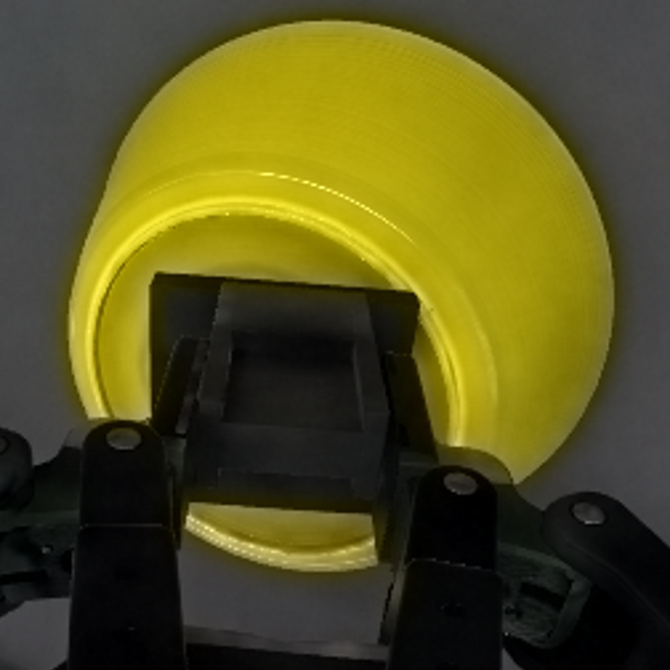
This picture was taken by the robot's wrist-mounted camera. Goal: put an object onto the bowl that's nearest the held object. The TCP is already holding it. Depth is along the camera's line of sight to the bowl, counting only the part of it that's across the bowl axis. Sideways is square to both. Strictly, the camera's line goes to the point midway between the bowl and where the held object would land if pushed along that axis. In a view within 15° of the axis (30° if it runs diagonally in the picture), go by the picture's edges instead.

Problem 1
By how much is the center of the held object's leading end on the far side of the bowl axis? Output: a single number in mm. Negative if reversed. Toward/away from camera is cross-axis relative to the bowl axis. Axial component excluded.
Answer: -13.2
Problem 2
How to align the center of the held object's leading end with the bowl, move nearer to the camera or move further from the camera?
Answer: Further
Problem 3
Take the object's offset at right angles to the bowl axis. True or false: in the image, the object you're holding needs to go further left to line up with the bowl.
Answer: True
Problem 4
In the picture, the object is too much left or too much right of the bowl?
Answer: Too much right
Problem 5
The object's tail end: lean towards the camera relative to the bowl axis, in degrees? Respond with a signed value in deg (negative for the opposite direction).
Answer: 11
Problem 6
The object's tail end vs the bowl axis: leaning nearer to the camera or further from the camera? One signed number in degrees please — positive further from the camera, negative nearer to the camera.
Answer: -11
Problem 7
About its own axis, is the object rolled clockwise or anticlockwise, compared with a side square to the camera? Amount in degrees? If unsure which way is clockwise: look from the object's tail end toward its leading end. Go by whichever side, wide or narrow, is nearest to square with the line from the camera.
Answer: Clockwise, 2°
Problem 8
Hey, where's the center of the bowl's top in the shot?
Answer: (261, 395)
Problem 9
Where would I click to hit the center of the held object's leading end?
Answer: (275, 400)
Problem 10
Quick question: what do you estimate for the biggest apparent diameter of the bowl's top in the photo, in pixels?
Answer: 452 px
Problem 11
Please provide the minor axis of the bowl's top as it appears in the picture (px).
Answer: 368 px
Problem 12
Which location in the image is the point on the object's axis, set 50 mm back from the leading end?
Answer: (270, 535)
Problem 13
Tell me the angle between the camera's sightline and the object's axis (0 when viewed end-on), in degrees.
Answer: 30°
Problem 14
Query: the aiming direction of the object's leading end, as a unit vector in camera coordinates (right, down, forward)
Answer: [0.02, -0.42, 0.91]
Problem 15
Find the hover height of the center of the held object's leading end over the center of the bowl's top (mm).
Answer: 15.7 mm
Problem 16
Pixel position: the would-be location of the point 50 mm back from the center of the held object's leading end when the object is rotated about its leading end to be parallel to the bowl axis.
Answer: (181, 526)
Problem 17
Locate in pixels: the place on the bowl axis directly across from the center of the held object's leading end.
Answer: (237, 425)
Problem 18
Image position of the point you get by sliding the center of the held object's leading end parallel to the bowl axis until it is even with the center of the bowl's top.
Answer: (297, 370)
